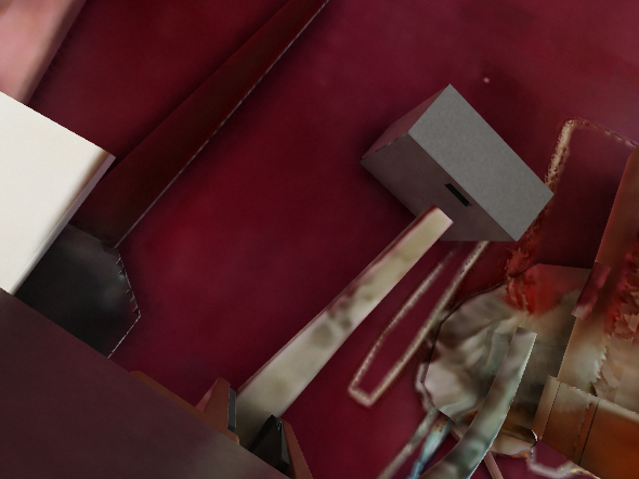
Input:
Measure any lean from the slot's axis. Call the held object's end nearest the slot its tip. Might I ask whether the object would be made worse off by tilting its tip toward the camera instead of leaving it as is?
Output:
Yes

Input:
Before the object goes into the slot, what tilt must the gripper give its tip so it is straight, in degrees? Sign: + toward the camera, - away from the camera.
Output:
-14°

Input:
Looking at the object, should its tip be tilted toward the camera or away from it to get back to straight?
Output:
away

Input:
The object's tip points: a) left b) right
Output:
b

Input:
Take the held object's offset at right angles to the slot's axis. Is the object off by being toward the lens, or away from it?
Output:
Toward the lens, 2 mm.

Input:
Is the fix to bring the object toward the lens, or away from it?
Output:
Away from the lens, 2 mm.
